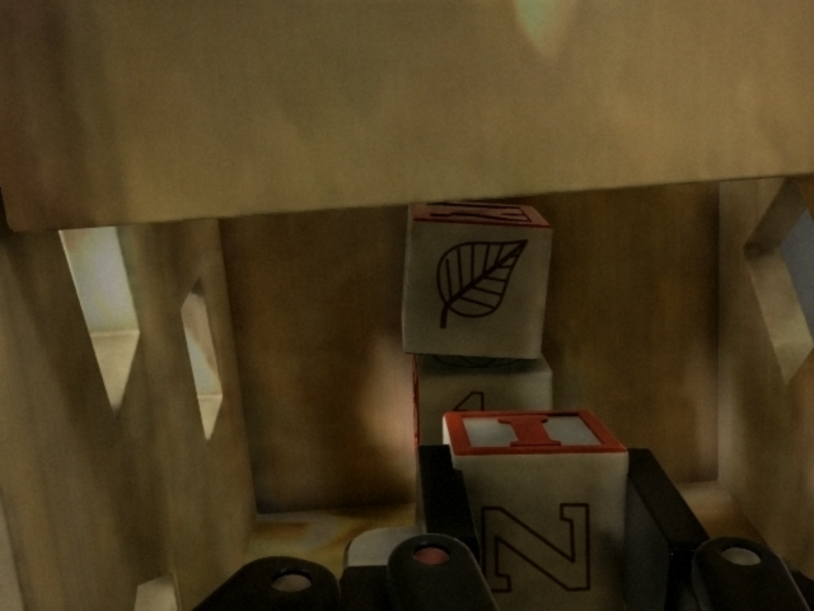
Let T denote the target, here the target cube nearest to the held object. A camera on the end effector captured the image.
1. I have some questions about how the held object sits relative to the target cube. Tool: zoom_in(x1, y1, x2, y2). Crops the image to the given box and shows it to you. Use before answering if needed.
zoom_in(360, 271, 700, 611)
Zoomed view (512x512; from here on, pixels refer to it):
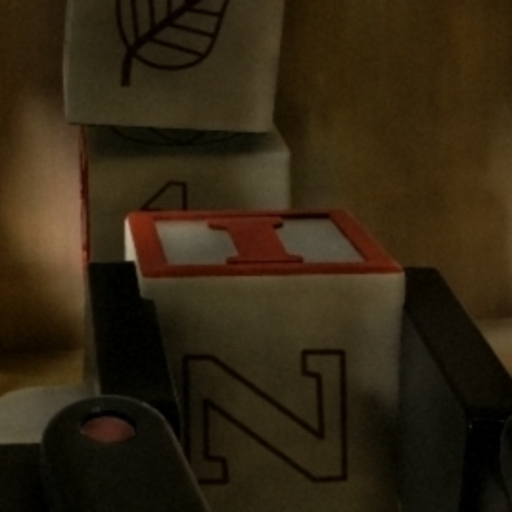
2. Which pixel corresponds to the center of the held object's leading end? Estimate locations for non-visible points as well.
x=236, y=322
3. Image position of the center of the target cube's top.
x=189, y=251
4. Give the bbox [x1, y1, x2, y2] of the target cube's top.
[83, 151, 294, 347]
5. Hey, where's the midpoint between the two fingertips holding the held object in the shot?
x=254, y=343
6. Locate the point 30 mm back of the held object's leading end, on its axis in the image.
x=274, y=406
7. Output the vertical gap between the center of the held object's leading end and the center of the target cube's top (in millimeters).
23.2 mm
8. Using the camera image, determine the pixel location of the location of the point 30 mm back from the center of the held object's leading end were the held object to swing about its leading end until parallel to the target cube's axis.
x=271, y=438
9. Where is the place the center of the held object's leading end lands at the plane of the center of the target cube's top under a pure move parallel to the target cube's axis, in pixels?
x=216, y=254
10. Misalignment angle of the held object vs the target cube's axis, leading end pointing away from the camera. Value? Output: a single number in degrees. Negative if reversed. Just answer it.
6.8
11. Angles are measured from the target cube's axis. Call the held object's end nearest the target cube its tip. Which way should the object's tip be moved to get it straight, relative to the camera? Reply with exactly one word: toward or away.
toward
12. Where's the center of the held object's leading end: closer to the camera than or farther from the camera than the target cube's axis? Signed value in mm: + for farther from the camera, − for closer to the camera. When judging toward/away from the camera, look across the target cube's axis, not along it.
1.6
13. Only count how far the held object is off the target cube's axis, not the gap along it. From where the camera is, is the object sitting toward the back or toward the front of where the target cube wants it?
back
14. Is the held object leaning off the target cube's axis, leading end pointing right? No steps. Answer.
no
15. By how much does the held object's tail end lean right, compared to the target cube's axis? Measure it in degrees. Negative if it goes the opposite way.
2.5
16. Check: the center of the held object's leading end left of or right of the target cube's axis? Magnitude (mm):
right, 3.7 mm
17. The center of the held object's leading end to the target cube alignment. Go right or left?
left
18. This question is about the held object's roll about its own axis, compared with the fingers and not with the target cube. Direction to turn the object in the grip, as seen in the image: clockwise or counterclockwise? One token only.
clockwise
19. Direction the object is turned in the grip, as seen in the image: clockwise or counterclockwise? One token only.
counterclockwise
